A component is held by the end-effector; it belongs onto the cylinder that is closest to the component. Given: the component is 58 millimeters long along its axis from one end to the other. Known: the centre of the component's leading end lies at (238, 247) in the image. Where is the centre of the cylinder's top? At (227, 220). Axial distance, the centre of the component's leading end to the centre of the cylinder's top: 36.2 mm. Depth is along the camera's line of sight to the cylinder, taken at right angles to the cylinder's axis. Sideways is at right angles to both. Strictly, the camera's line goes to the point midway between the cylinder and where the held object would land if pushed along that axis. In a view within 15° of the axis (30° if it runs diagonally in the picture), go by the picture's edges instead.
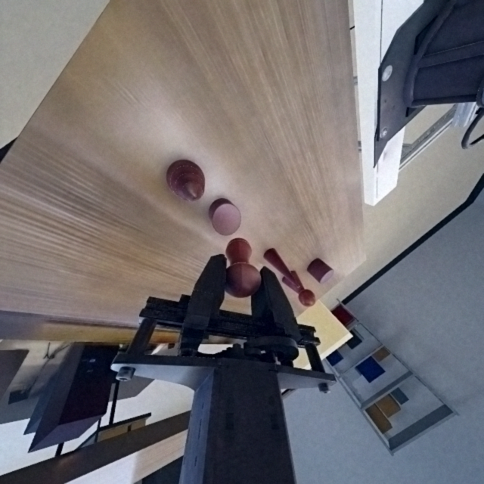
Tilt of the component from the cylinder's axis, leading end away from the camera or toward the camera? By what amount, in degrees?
16 deg away

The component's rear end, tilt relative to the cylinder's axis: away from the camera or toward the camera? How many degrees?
16 deg toward

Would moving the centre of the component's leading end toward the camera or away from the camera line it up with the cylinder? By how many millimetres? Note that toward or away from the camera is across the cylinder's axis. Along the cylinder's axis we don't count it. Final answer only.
9.7 mm toward

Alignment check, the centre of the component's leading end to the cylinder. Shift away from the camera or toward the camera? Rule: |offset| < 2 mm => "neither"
Toward

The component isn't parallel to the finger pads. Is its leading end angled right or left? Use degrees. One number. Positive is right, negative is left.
0

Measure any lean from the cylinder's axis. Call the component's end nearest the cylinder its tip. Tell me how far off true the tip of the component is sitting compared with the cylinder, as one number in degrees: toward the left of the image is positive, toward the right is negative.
-14°

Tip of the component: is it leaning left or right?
Right.

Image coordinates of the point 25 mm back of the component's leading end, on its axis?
(239, 262)

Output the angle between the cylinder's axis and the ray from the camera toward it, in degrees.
33

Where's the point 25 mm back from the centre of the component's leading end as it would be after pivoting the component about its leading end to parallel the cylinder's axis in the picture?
(249, 264)

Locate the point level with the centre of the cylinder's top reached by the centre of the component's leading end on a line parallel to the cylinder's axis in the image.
(226, 229)
